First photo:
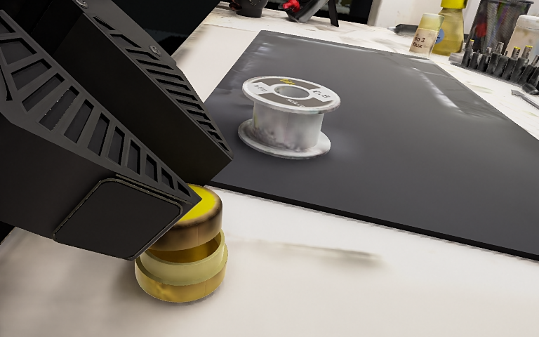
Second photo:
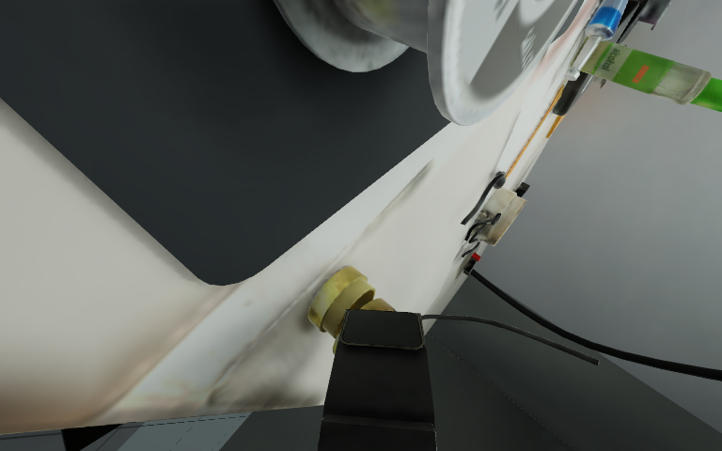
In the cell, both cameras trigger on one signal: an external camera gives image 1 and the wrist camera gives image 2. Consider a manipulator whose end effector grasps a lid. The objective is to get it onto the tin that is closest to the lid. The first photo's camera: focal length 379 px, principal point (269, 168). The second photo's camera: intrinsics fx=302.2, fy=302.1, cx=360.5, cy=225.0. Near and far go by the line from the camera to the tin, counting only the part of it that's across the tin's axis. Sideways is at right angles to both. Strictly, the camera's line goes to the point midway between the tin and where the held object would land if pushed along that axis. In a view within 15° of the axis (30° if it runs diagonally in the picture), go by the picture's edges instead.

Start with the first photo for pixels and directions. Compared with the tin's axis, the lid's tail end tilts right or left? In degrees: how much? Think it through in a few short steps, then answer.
Leading end at (174, 223)
10 mm back along its center line: (173, 195)
If it were straight, that would be at (175, 197)
The difference has a component of 1.8 px left
At about 3.38 px/mm, that's 1.8 / 3.38 = 0.5 mm
Its tail end leans asin(0.5 / 10) = 3° that way, so its leading end points right
Answer: left, 3°

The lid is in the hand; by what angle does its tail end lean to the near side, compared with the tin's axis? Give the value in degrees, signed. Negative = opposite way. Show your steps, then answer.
If it were straight, the lid would be seen about 53° from end-on
It's seen about 60° from end-on
Its tail end leans 60 - 53 = 7° to the far side, so its leading end points to the near side
Answer: -7

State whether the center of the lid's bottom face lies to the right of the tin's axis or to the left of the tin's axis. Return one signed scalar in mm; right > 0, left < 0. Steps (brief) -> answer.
Leading end at (174, 223), tin at (183, 236)
Gap along the axis ≈ 5.0 mm
Pushed straight on, it lands at (173, 236)
Its miss has a component of 9.5 px left
Scale that way ≈ 3.18 px/mm
Offset = 9.5 / 3.18 = 3.0 mm
Answer: -3.0
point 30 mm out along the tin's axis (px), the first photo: (187, 154)
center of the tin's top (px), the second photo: (356, 313)
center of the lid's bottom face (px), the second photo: (360, 327)
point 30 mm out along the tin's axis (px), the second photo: (413, 363)
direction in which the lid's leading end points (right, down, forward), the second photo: [-0.69, -0.51, 0.52]
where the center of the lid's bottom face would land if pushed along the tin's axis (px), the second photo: (351, 319)

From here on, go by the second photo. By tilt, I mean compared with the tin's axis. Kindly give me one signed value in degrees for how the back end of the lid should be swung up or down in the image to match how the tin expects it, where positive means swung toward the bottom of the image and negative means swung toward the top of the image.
-3°

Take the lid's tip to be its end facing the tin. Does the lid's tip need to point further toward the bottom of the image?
Yes
